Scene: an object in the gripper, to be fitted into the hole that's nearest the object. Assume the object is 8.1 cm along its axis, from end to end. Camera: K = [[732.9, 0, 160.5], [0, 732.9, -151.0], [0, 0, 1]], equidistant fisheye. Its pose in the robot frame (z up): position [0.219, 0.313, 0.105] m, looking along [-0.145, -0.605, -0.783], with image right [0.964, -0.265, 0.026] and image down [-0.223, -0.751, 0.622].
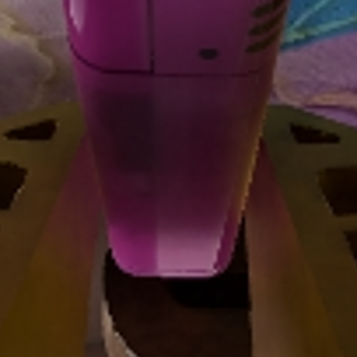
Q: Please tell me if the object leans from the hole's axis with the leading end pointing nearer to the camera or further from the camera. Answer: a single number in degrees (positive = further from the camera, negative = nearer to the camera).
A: +3
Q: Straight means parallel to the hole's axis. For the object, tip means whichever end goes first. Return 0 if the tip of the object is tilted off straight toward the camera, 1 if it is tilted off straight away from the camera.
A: 1
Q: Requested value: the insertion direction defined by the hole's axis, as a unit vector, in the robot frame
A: [-0.32, -0.95, 0.00]
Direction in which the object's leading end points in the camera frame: [0.01, 0.76, 0.65]
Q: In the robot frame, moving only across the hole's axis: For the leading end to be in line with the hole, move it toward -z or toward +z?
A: +z
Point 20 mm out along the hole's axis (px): (240, 241)
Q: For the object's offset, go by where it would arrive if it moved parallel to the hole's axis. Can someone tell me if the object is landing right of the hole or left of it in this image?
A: It's landing left of it.
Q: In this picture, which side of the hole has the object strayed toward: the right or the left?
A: It has strayed toward the left.
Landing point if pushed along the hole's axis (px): (168, 268)
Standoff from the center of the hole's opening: 10 mm
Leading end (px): (172, 250)
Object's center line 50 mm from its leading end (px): (173, 110)
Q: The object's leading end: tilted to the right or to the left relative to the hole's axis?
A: Right
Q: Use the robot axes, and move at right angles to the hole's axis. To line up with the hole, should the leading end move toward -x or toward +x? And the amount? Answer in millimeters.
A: +x, 9 mm
